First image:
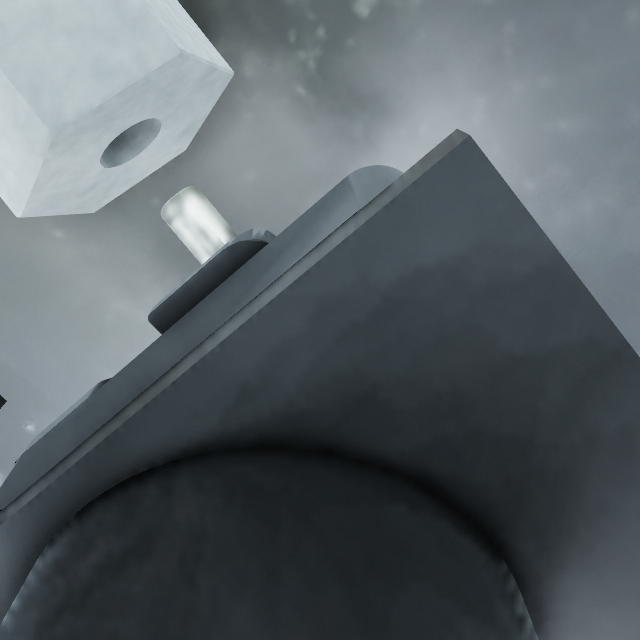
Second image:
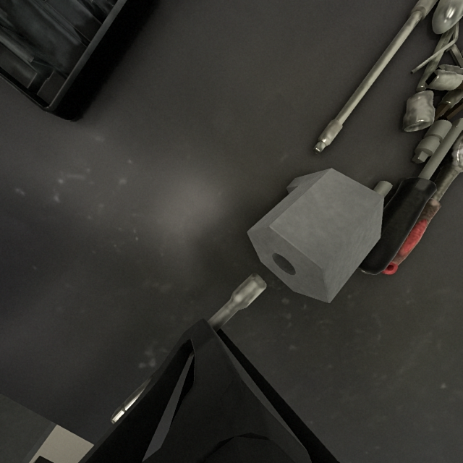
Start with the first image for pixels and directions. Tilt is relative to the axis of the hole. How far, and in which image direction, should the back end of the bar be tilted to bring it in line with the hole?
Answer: 2° to the left
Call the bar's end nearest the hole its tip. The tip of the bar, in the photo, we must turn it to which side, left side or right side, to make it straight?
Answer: right
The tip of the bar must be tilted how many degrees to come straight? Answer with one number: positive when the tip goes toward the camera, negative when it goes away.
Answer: -4°
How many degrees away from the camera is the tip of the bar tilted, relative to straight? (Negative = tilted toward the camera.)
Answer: -4°
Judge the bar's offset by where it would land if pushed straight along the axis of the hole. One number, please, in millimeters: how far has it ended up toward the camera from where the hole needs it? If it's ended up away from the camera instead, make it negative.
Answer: -5.2 mm
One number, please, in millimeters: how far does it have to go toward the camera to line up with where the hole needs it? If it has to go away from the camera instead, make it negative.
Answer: +5.2 mm
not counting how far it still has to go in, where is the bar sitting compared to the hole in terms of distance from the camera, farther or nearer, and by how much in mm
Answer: farther, 5.2 mm
